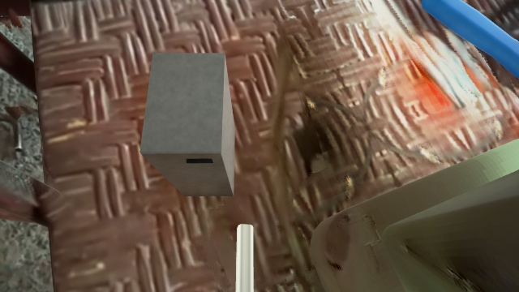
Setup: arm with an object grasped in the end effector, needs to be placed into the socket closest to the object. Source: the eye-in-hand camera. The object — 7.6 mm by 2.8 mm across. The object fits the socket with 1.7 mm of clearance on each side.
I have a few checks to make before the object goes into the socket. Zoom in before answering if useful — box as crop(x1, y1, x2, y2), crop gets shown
crop(140, 102, 330, 292)
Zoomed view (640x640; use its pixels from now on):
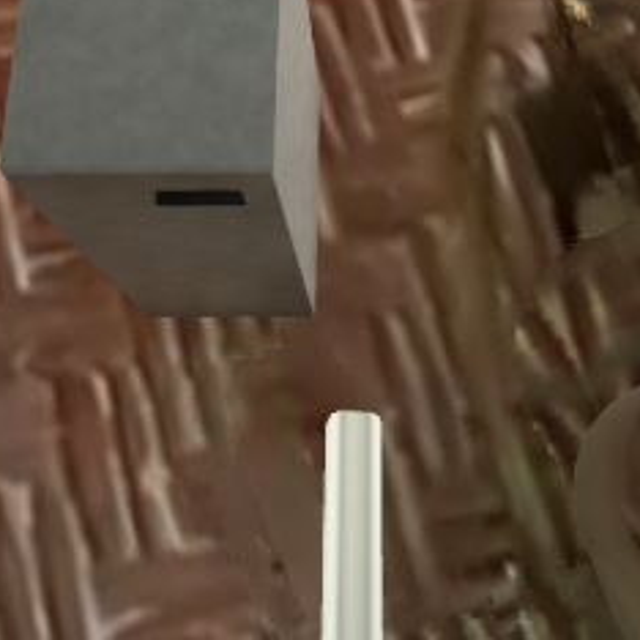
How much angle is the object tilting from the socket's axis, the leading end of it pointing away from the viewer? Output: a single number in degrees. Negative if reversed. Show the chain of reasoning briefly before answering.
If it were straight, the object would be seen about 84° from end-on
It's seen about 75° from end-on
Its back end leans 84 - 75 = 9° toward the viewer, so its leading end points away from the viewer
Answer: 9
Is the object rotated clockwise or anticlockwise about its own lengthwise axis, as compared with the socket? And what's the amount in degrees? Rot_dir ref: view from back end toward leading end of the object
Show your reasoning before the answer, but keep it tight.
Across its leading end, its midline runs from x=328, y=414 to x=378, y=416
Matched to the socket, that would run from x=327, y=415 to x=378, y=414
So it's rolled about 11° clockwise
Answer: 11° clockwise
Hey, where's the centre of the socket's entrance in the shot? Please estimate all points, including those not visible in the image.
x=197, y=198
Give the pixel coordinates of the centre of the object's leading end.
x=353, y=415
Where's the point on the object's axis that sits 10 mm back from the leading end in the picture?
x=352, y=511
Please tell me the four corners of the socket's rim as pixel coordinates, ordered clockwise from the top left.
x=145, y=190, x=240, y=189, x=247, y=205, x=156, y=206
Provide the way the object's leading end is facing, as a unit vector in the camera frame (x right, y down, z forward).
[-0.01, -0.87, 0.49]
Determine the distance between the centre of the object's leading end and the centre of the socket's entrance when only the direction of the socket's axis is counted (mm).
25.3
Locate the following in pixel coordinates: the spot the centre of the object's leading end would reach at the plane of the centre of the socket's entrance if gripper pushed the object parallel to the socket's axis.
x=354, y=193
